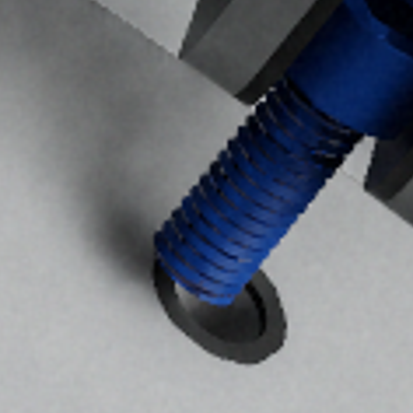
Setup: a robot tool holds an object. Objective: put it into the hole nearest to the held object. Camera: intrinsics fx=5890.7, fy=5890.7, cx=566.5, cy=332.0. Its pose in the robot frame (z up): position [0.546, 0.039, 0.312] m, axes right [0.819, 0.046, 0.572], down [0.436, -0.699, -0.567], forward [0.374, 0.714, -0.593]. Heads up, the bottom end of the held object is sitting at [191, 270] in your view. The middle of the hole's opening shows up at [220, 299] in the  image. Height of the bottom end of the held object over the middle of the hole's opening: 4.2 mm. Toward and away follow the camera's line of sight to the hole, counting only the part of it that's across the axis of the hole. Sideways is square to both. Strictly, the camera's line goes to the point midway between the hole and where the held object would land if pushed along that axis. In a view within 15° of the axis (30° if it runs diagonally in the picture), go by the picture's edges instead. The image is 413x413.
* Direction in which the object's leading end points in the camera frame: [-0.60, 0.72, 0.36]
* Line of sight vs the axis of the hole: 52°
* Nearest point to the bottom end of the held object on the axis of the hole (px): [249, 269]
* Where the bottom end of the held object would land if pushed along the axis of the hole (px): [163, 300]

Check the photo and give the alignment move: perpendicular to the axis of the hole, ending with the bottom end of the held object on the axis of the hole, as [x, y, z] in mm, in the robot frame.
[5.1, 3.4, 0.0]

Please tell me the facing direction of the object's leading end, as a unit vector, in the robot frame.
[-0.04, -0.27, -0.96]

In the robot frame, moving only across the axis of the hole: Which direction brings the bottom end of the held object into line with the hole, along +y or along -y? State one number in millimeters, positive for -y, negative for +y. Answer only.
-3.4

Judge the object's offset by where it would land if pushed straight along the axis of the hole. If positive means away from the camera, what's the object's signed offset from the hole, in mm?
-5.2 mm

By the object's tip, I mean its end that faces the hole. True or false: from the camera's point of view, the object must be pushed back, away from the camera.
True

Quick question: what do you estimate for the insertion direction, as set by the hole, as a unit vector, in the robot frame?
[0.00, 0.00, -1.00]

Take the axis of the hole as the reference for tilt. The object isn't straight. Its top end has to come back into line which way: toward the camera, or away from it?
toward

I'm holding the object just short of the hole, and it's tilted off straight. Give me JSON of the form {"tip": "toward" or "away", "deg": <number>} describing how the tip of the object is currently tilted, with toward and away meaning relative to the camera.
{"tip": "toward", "deg": 15}
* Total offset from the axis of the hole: 6.2 mm
